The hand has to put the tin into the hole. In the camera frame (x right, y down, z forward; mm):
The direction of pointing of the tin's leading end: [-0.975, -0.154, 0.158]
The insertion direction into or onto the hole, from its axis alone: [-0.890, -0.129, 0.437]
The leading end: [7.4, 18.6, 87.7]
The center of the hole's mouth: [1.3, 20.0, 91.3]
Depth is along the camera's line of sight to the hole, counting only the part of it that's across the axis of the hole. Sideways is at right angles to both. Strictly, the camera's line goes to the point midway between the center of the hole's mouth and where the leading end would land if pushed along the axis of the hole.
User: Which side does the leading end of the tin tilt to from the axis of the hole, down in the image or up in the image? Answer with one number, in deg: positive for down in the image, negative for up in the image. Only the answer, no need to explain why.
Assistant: 3
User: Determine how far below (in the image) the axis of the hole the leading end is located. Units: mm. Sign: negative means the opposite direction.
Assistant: -2.0
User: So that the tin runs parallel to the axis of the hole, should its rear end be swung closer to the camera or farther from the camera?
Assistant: Closer
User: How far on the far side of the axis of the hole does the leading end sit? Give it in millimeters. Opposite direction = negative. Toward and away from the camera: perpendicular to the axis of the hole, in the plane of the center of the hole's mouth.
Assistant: -1.2
